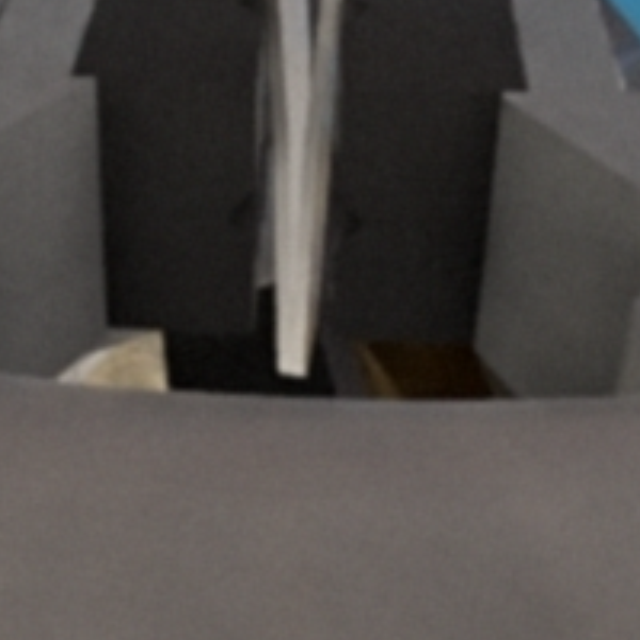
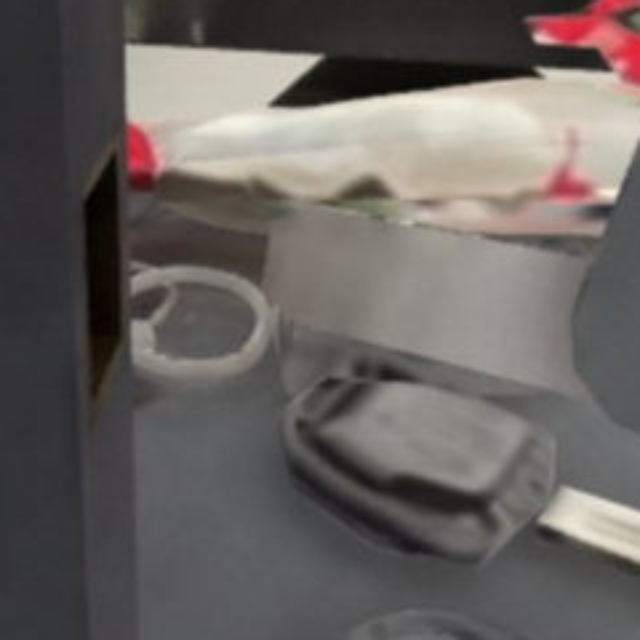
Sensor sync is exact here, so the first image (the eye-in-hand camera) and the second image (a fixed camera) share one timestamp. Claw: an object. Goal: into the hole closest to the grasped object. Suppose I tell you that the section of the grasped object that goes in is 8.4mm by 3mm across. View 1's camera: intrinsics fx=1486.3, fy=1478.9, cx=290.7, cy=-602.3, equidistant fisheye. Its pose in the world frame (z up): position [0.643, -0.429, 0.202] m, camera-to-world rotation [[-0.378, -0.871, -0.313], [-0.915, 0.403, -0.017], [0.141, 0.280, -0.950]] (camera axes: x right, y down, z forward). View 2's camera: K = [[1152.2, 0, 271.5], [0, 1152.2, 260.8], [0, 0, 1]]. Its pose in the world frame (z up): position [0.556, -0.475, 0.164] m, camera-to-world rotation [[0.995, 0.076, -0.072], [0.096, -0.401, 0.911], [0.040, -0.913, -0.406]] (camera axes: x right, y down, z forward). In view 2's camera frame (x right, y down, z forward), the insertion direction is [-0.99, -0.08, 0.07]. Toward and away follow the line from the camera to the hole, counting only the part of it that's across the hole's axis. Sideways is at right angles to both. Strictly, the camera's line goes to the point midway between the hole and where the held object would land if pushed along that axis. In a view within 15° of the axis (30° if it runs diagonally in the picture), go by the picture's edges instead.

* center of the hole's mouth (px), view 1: (432, 387)
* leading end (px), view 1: (298, 349)
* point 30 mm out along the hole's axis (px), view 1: (287, 178)
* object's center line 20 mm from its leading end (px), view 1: (303, 185)
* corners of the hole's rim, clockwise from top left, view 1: (363, 344), (458, 304), (507, 431), (403, 473)
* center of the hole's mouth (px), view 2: (104, 275)
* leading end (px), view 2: (272, 255)
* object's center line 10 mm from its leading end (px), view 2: (407, 286)
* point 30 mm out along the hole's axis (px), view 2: (583, 313)
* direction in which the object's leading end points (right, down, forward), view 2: [-0.88, -0.20, 0.43]
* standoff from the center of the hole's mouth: 10 mm
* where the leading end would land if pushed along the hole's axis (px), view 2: (128, 245)
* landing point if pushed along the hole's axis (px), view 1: (346, 408)

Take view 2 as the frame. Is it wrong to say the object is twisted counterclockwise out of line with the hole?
Yes

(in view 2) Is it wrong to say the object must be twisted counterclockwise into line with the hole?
No

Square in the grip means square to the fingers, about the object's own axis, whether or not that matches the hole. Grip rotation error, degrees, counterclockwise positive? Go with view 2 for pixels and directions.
-6.8°

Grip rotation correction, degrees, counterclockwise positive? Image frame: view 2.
+6.8°

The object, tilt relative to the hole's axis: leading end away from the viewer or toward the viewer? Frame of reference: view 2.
away

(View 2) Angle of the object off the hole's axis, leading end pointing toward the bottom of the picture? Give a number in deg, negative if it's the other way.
-7.7

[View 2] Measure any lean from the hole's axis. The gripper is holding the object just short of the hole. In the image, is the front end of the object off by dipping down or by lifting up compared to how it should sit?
up

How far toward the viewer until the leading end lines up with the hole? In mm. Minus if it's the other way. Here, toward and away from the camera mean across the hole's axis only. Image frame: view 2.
7

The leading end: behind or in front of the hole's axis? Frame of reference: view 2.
behind
